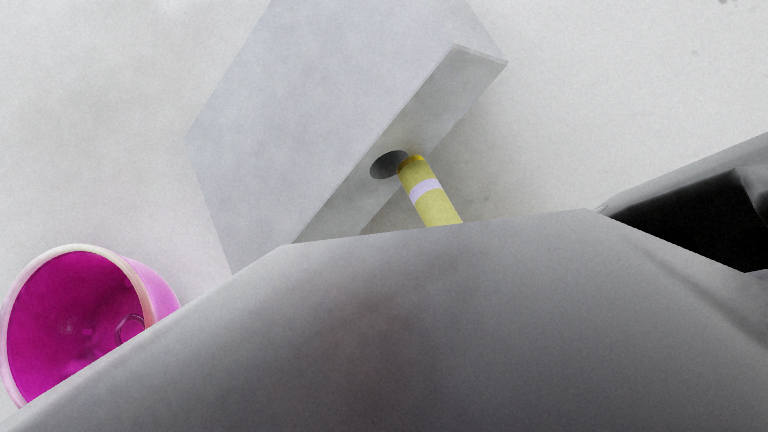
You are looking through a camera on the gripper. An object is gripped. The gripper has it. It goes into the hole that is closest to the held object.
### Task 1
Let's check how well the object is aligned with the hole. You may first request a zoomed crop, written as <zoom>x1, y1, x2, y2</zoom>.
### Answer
<zoom>330, 140, 460, 270</zoom>
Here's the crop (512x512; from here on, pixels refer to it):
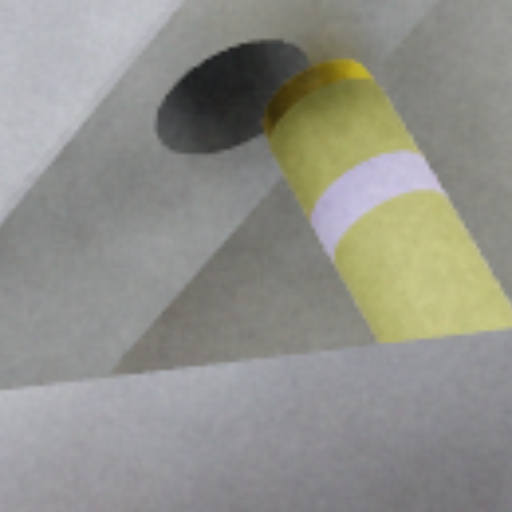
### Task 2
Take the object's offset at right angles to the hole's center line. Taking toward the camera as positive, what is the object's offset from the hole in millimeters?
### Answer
-4 mm
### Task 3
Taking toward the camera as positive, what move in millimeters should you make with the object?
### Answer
4 mm
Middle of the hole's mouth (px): [233, 98]
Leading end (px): [312, 96]
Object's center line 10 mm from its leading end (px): [383, 217]
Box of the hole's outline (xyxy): [155, 39, 310, 154]
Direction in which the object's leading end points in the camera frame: [-0.41, -0.77, 0.48]
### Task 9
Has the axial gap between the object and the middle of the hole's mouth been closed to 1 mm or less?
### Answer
Yes
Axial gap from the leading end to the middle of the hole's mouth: 0 mm
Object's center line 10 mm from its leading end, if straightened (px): [378, 217]
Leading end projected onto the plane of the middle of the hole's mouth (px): [310, 92]
